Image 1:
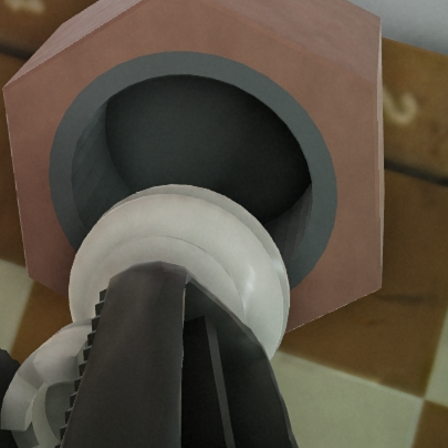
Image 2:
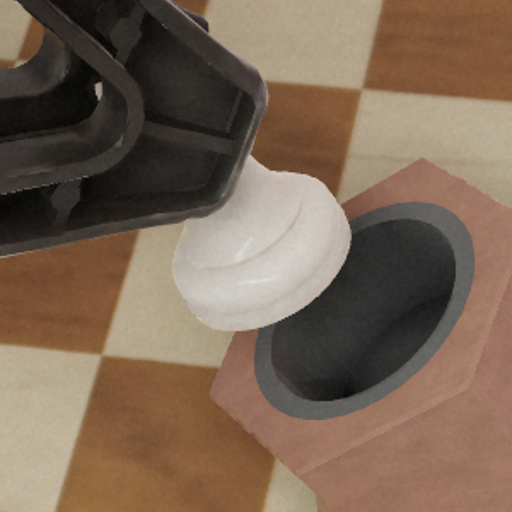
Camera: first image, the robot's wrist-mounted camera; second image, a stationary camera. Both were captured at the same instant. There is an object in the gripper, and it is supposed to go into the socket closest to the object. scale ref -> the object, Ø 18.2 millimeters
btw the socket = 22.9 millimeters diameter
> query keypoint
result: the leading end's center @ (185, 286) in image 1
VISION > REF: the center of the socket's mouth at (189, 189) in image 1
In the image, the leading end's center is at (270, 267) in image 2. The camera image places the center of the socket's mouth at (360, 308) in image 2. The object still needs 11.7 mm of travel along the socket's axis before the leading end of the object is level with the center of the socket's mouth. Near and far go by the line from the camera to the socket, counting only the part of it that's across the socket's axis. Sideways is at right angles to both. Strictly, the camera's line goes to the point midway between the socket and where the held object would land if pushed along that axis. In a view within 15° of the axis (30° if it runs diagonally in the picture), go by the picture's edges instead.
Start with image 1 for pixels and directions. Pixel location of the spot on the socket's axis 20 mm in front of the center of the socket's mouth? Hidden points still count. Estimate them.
(143, 302)
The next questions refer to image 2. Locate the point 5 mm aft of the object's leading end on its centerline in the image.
(248, 231)
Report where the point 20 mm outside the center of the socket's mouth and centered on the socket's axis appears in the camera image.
(248, 191)
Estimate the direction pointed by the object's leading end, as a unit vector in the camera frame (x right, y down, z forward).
[0.42, 0.62, 0.66]
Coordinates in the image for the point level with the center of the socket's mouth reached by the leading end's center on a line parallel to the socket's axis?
(335, 332)
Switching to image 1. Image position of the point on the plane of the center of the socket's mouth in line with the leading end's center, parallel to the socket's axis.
(206, 222)
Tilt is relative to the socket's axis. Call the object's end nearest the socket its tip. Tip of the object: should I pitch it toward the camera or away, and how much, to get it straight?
Toward, 8°
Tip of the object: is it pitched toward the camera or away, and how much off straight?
Away, 8°
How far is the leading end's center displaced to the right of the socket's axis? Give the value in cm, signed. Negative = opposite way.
0.26
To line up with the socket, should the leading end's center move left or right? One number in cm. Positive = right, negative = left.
-0.26
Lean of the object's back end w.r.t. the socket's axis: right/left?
left
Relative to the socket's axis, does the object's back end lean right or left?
left
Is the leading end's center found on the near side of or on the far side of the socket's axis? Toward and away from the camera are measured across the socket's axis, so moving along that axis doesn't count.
far side
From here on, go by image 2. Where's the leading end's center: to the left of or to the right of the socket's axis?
left
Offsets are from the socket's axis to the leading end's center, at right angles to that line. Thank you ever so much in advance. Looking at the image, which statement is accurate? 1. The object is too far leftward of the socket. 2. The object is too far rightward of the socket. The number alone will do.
1
